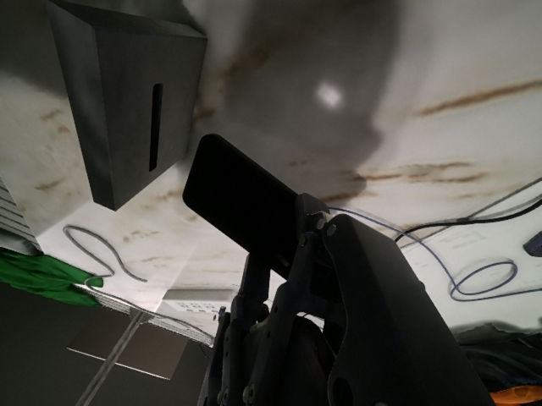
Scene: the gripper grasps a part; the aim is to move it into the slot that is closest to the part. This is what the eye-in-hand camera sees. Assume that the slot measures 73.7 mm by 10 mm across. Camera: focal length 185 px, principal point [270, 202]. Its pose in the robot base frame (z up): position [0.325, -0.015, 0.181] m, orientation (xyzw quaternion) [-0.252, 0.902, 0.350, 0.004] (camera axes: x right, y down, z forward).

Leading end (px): [193, 168]
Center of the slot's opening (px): [155, 134]
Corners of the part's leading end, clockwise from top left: [200, 134], [208, 132], [187, 193], [180, 197]
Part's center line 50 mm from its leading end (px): [244, 206]
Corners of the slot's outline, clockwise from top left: [153, 84], [163, 82], [156, 167], [148, 172]
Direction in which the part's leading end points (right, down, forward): [-0.80, -0.60, -0.01]
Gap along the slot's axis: 35.7 mm
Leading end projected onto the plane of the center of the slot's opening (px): [148, 145]

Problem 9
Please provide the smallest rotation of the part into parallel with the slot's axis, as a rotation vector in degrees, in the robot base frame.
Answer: [0, -13, 2]

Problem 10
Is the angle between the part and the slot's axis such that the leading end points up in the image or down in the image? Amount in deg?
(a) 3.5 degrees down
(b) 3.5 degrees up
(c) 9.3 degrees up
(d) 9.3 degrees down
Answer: c

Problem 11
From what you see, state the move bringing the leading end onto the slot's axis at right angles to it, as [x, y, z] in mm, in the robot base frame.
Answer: [0.0, -7.0, -7.2]

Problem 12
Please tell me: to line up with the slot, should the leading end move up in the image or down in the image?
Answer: Up

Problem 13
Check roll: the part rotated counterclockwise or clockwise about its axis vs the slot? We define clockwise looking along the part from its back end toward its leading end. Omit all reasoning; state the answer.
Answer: Clockwise

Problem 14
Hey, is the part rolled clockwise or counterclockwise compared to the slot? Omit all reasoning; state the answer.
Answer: Clockwise

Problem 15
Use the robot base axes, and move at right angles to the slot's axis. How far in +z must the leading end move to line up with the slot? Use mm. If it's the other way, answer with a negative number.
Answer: -7.2

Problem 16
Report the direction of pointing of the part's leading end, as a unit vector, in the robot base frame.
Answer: [0.97, -0.03, -0.22]

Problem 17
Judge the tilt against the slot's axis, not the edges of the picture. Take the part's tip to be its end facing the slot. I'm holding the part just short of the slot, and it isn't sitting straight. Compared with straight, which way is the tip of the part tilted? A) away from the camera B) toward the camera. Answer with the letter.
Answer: A

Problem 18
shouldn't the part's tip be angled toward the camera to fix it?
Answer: yes
